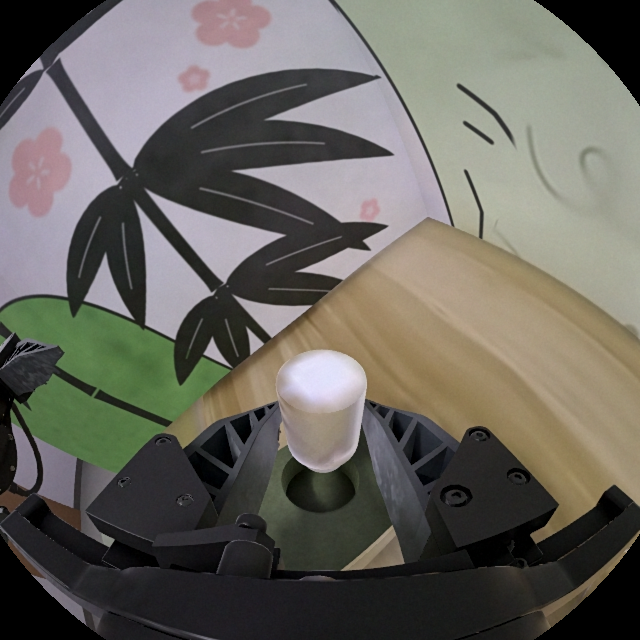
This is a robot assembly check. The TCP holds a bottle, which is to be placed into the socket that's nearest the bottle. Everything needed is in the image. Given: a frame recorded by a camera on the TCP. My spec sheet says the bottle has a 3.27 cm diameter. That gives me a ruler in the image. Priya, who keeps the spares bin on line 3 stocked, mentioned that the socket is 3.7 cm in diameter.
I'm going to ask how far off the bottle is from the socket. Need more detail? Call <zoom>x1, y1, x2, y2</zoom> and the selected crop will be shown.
<zoom>230, 330, 450, 550</zoom>
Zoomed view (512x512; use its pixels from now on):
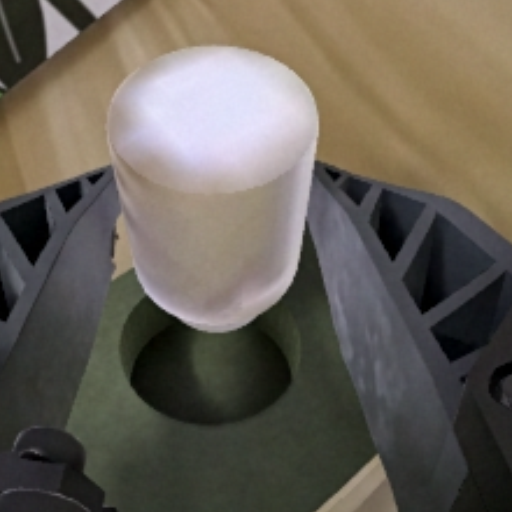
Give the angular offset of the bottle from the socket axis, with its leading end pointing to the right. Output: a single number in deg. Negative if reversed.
0.5
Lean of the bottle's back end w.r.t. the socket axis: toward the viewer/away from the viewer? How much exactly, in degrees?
3.4° toward
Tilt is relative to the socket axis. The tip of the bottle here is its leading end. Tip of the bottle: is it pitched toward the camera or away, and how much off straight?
Away, 3.4°
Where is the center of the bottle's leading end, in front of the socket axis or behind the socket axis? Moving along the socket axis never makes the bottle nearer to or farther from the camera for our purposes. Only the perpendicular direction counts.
behind
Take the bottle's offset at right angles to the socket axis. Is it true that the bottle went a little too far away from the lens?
Yes
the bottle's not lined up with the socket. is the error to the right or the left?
to the right
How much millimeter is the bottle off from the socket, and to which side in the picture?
1.7 mm to the right
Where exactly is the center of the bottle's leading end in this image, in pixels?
(217, 288)
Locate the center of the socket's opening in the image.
(210, 344)
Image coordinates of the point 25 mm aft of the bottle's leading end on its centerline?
(215, 224)
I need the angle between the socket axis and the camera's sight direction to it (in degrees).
27.3
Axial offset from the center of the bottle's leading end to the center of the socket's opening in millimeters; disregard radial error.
0.8 mm
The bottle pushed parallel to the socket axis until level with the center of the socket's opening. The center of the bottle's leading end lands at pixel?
(217, 290)
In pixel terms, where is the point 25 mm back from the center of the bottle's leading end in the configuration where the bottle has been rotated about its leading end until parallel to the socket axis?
(216, 218)
